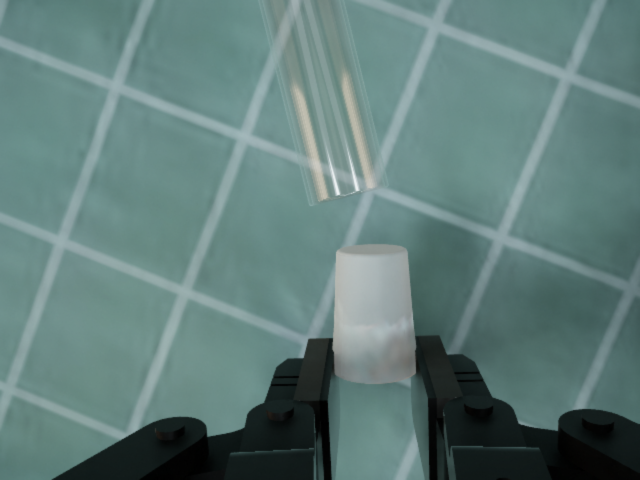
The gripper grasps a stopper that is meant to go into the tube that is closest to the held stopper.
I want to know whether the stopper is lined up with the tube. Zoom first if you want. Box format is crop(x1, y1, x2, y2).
crop(210, 130, 500, 420)
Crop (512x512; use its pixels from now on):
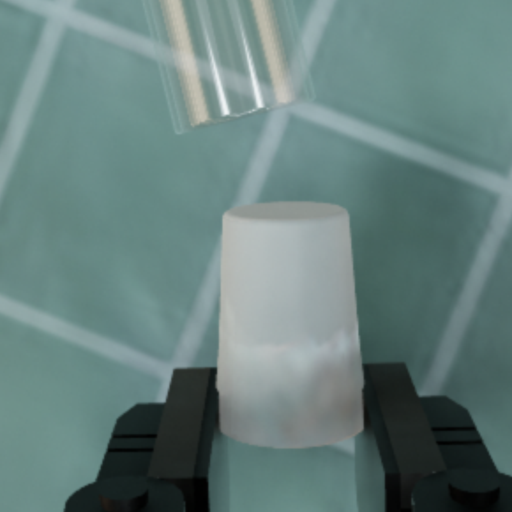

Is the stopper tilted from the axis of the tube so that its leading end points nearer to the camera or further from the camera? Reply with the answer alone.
nearer

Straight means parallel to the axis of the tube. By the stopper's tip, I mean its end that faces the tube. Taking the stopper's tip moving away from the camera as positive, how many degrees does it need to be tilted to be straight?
4°

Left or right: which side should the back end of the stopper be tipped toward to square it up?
Right

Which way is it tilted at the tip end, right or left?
right
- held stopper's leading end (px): [285, 209]
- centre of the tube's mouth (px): [245, 116]
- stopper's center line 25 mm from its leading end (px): [290, 400]
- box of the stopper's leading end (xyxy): [222, 200, 348, 219]
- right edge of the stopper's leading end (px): [348, 207]
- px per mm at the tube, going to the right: 7.3
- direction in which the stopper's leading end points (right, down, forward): [-0.04, -0.99, -0.13]
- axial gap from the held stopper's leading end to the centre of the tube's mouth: 12.7 mm
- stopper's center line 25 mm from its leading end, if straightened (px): [331, 399]
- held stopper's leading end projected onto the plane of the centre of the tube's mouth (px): [261, 112]
